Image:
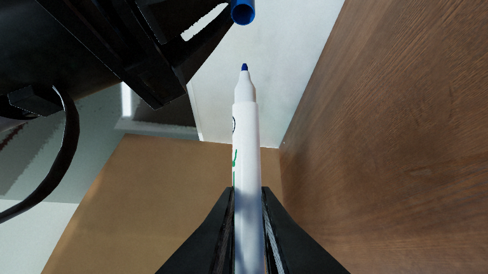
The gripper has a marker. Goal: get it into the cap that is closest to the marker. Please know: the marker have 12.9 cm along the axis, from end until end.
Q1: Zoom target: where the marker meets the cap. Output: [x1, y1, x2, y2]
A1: [190, 0, 330, 140]
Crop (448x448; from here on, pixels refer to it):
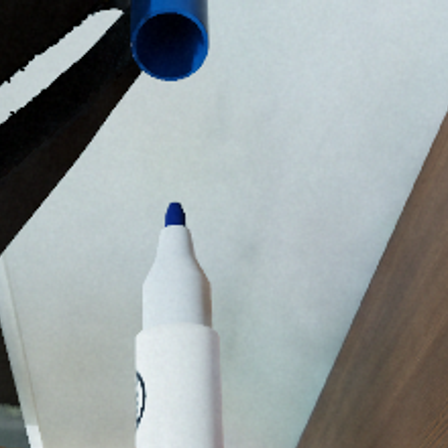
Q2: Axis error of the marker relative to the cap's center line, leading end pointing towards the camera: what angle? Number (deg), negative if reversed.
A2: +6
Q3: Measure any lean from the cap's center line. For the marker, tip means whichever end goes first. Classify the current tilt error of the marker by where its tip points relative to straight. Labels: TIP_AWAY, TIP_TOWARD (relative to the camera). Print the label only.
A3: TIP_TOWARD
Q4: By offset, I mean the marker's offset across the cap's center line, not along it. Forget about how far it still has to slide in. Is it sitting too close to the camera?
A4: No
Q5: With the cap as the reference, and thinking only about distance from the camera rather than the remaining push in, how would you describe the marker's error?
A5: Further from the camera than the target
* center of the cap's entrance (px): x=169, y=47
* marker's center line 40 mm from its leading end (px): x=178, y=403
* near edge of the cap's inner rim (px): x=169, y=12
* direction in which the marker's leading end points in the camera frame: [-0.02, -0.98, 0.18]
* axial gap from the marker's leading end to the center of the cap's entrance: 30.0 mm
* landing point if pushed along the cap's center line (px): x=174, y=80
